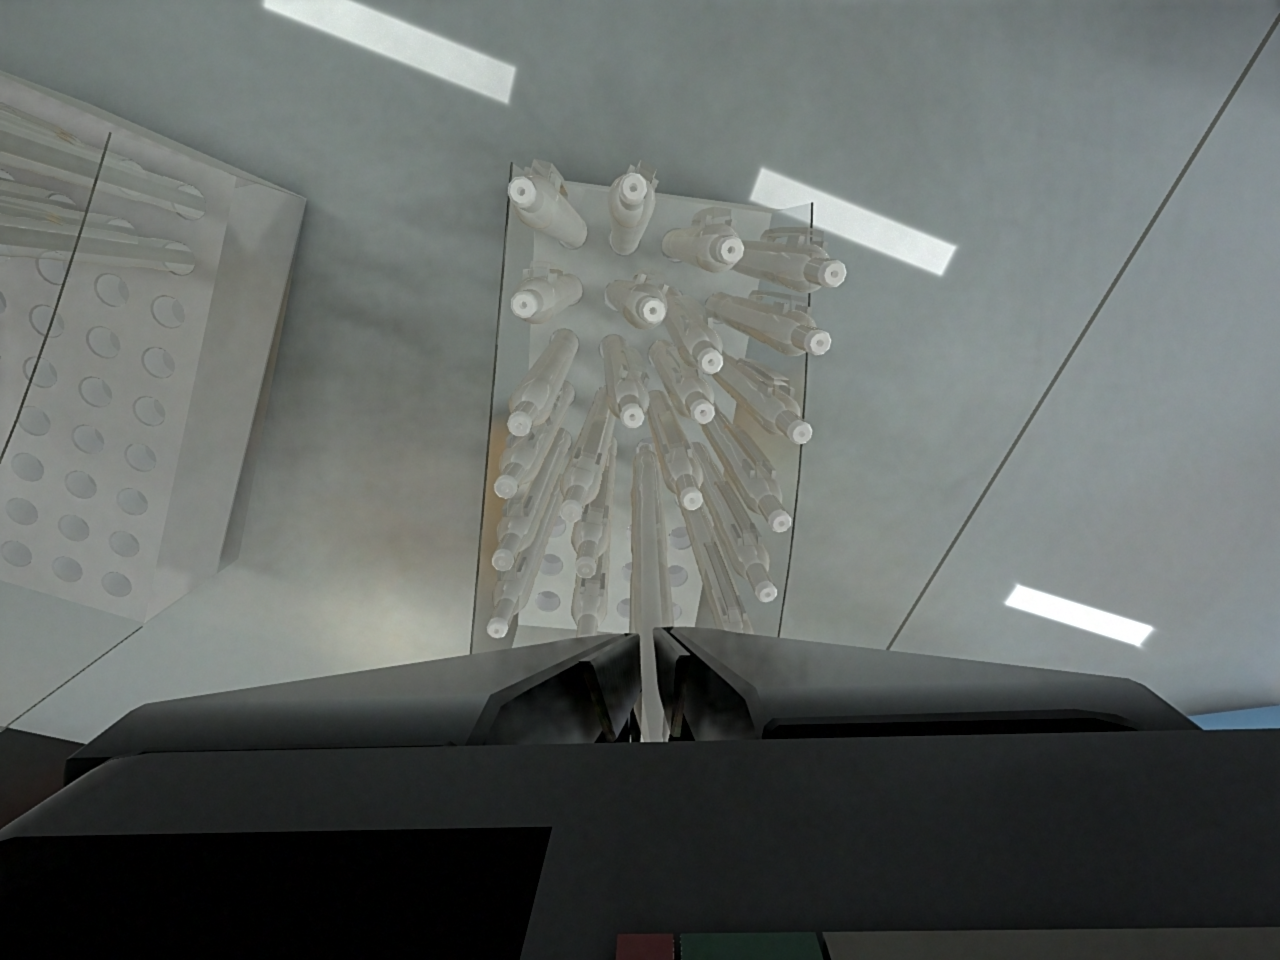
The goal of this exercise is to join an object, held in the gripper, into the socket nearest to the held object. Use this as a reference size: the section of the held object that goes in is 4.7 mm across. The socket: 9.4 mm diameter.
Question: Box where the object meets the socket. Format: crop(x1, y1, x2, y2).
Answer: crop(590, 380, 690, 480)
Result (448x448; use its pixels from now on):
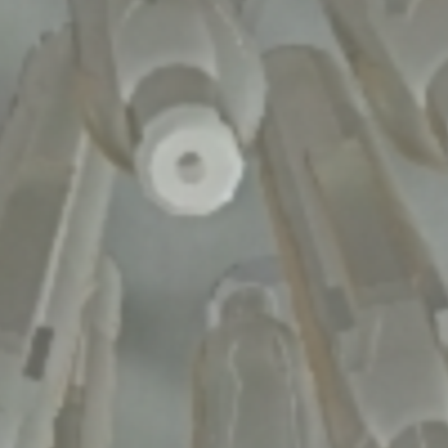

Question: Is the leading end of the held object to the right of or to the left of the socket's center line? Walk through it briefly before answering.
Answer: Leading end at (249,305), socket at (268,315)
Gap along the axis ≈ 2.3 mm
Pushed straight in, it lands at (249,296)
Its miss has a component of 17.1 px to the left
Scale that way ≈ 12.02 px/mm
Offset = 17.1 / 12.02 = 1.4 mm
Answer: Left

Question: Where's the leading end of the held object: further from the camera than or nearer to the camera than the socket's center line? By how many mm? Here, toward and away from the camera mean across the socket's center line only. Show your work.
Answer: Leading end at (249,305), socket at (268,315)
Gap along the axis ≈ 2.3 mm
Pushed straight in, it lands at (249,296)
Its miss has a component of 21.2 px nearer to the camera
Scale that way ≈ 11.33 px/mm
Offset = 21.2 / 11.33 = 1.9 mm
Answer: Nearer, 1.9 mm

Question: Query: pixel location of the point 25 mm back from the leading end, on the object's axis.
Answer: (254,420)

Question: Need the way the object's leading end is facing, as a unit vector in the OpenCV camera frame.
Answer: [0.00, -0.39, 0.92]

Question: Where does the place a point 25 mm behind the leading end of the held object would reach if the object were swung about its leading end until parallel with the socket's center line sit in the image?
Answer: (259,420)
